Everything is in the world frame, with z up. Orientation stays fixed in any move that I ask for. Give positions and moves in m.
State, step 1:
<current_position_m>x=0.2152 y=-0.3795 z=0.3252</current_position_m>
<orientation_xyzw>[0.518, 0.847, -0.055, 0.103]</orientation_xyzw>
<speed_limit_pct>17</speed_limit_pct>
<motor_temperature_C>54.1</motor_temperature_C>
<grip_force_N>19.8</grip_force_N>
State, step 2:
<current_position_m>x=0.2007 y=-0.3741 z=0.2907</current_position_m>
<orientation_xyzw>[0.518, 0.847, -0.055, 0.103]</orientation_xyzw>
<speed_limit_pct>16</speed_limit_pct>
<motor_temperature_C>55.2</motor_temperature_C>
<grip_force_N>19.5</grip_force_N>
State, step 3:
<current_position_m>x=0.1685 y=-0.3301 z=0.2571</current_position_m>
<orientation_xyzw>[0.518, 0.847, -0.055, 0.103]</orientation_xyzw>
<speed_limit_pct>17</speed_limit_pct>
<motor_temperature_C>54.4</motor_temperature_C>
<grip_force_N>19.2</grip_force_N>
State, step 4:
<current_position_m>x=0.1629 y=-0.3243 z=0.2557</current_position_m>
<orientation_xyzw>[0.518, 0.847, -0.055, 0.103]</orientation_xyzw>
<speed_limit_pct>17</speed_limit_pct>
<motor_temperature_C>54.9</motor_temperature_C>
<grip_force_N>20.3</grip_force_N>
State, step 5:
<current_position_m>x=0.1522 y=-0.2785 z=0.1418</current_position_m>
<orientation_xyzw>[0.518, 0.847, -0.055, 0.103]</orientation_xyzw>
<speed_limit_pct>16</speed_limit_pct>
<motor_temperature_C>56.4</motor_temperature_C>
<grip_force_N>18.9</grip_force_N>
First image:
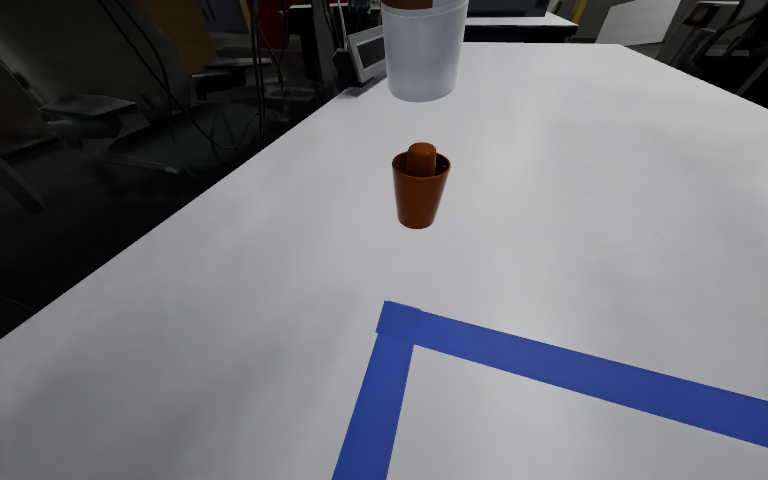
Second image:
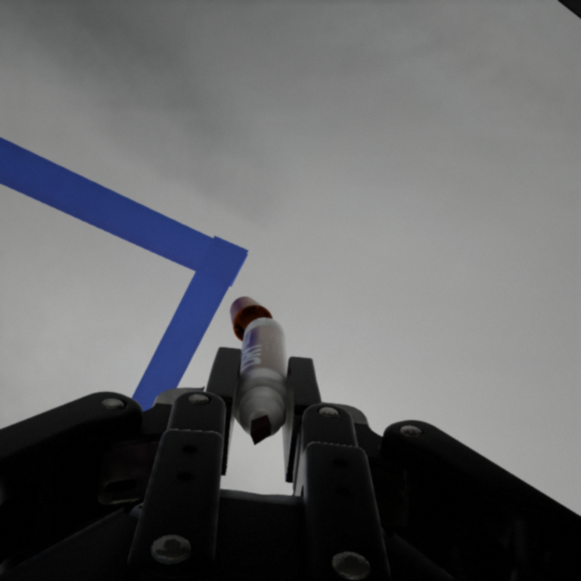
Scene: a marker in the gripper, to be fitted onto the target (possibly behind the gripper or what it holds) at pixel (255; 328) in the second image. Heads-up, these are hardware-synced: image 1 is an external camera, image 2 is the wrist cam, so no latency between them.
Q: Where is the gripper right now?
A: x=0.1522 y=-0.2785 z=0.1418
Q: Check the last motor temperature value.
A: 56.4 C
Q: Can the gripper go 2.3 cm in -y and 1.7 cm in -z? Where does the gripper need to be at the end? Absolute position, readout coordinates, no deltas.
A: x=0.1522 y=-0.3015 z=0.1248
